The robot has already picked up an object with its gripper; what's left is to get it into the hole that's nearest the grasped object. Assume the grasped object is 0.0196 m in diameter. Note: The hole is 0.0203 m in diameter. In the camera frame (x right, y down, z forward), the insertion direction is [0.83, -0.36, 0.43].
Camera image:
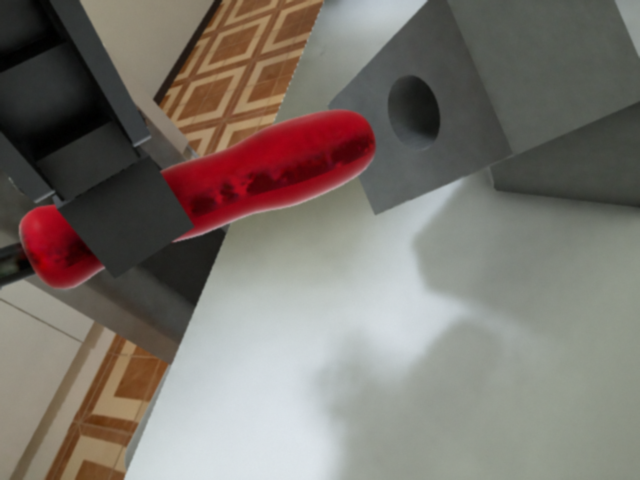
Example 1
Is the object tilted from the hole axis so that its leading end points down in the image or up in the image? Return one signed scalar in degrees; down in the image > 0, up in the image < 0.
-1
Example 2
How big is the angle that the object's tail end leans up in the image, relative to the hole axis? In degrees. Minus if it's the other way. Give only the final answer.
-1
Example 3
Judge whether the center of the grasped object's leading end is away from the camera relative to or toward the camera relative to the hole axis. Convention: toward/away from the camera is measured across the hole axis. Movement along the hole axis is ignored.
away
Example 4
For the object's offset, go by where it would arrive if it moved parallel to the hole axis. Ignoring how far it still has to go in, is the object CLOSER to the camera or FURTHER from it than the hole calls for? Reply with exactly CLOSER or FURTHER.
FURTHER
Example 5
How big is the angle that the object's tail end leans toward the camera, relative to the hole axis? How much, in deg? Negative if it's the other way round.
-1
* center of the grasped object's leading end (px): (365, 136)
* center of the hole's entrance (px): (412, 113)
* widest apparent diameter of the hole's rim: 77 px
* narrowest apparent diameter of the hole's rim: 50 px
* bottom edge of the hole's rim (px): (422, 150)
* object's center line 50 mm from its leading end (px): (182, 201)
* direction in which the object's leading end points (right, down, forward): [0.83, -0.37, 0.41]
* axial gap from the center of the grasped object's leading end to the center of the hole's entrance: 15.2 mm
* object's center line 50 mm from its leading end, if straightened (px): (182, 198)
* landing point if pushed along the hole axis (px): (408, 121)
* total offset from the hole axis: 2.7 mm
